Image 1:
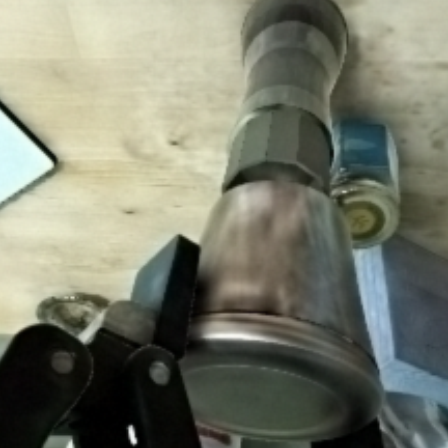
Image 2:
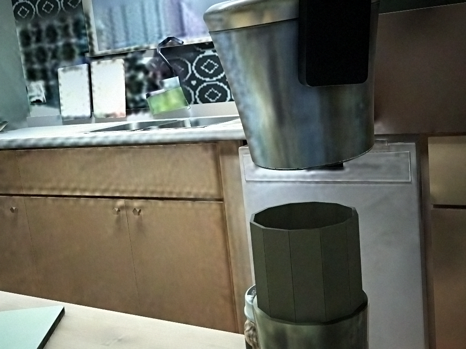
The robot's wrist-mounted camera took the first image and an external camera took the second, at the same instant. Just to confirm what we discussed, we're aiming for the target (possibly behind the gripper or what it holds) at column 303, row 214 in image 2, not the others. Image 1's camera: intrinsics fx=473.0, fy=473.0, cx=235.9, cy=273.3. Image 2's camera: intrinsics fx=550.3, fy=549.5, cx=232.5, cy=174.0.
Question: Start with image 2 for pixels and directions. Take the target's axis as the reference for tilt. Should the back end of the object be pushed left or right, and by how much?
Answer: Right, 4.0°

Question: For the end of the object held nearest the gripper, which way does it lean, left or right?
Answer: left

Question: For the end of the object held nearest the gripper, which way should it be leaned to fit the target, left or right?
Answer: right

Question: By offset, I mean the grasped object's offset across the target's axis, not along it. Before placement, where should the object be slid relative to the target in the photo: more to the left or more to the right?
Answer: It should be slid more to the left.

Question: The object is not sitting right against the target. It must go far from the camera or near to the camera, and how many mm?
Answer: Near to the camera, by 5.5 mm.

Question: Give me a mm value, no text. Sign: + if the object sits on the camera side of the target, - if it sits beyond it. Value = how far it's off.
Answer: -5.5

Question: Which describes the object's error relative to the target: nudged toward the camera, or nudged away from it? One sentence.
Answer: It's nudged away from the camera.

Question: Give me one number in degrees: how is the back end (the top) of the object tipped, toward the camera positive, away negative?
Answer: +6.2°
